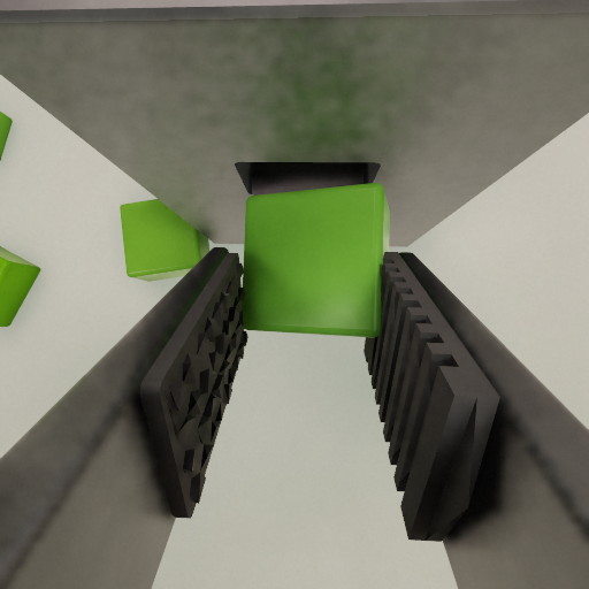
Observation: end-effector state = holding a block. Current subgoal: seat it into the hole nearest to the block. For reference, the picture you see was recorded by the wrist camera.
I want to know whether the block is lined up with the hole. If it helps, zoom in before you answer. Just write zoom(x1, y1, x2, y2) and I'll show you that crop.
zoom(150, 60, 470, 380)
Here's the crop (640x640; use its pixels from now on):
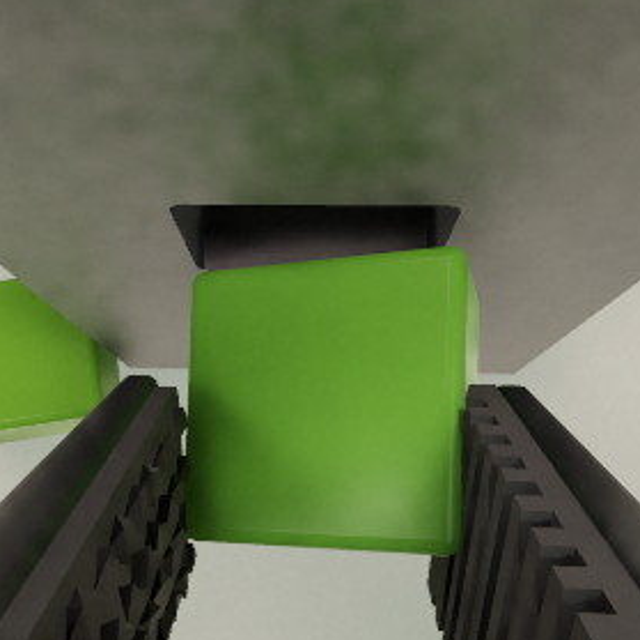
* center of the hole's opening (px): [314, 242]
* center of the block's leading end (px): [339, 283]
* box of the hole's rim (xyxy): [166, 204, 463, 272]
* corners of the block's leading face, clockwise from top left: [188, 269], [466, 239], [480, 295], [251, 313]
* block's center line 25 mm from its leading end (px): [332, 509]
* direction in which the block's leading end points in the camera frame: [0.03, -1.00, 0.05]
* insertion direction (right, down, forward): [0.03, -1.00, 0.07]
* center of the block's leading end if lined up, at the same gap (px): [312, 284]
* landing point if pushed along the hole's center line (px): [340, 240]
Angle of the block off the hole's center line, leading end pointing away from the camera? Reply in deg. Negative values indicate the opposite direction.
-1
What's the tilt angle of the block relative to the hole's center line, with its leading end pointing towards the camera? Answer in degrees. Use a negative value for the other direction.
1
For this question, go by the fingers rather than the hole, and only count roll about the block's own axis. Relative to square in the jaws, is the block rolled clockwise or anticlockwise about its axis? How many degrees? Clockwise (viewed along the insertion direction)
anticlockwise, 19°
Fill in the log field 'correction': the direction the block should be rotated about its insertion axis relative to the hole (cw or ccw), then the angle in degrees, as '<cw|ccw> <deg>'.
cw 18
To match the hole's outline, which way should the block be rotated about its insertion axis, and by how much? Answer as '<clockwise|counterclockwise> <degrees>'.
clockwise 18
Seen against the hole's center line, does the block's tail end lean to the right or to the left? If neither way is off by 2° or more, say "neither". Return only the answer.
neither
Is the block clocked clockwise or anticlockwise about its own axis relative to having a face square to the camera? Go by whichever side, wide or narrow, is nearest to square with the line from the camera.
anticlockwise
